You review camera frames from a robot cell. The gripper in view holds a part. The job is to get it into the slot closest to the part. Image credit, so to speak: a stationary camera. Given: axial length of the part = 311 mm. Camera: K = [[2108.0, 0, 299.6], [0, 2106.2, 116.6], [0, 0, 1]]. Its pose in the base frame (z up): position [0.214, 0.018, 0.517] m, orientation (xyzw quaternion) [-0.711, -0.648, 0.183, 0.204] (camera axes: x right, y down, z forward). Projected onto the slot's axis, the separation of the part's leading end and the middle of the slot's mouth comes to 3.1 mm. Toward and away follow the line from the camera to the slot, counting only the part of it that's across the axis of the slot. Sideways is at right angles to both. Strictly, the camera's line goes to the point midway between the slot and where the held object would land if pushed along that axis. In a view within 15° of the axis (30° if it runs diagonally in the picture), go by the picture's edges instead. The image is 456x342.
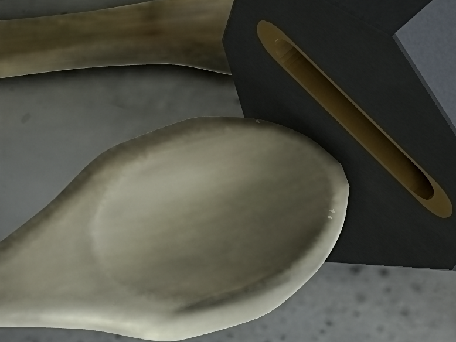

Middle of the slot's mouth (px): (353, 118)
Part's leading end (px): (345, 175)
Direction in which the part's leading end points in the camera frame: [0.94, -0.31, 0.16]
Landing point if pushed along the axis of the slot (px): (353, 168)

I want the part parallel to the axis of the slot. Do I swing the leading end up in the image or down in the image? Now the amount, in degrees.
Up, 23.2 degrees

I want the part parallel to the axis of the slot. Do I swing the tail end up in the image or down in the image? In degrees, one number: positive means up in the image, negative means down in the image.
-23.2

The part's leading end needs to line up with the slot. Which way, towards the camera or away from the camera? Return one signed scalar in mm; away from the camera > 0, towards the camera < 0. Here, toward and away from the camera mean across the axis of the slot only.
-21

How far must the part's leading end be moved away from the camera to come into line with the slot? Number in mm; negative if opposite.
-21

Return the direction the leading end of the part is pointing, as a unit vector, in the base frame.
[-0.26, 0.97, 0.03]

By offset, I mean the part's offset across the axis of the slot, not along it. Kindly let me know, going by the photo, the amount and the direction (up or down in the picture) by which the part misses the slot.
Down, 9 mm

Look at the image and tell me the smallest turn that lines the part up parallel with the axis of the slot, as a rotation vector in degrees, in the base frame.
[-1, -1, 26]

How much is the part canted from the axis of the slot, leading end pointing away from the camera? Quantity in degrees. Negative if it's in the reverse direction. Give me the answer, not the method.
-11.6

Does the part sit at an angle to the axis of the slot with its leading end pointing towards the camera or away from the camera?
Towards
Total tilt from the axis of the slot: 25.8 degrees
